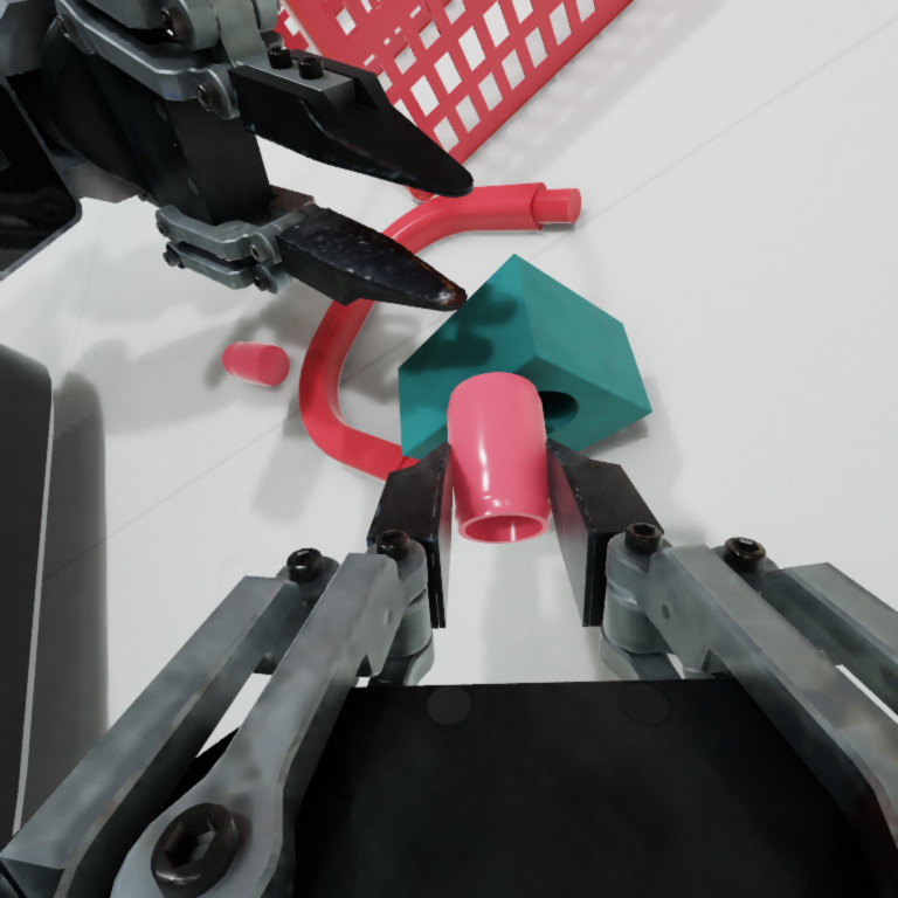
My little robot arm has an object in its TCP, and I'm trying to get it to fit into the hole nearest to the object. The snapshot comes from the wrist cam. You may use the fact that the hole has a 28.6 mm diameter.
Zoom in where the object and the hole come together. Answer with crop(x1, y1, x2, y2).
crop(290, 230, 620, 560)
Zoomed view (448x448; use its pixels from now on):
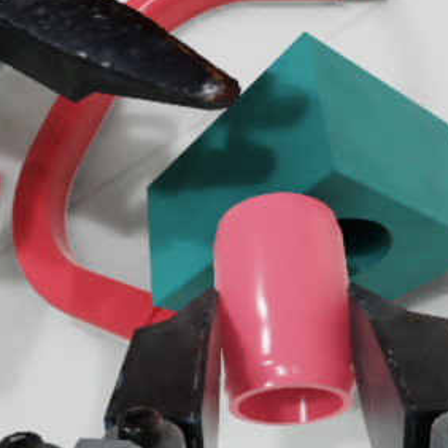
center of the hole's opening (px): [333, 252]
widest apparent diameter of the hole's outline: 120 px
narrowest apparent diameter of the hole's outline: 60 px
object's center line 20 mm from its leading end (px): [282, 304]
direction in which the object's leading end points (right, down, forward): [-0.02, -0.87, 0.48]
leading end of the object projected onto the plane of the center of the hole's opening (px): [275, 217]
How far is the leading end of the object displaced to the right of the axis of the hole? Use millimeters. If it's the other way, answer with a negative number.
-12
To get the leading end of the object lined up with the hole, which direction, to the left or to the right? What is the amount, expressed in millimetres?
12 mm right
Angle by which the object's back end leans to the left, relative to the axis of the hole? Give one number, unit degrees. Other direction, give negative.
4
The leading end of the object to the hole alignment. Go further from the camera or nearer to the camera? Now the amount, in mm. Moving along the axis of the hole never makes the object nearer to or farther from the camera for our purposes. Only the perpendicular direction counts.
19 mm further
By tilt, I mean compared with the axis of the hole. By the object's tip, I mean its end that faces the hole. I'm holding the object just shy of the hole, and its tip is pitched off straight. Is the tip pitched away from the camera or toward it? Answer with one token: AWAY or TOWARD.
AWAY
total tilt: 4°
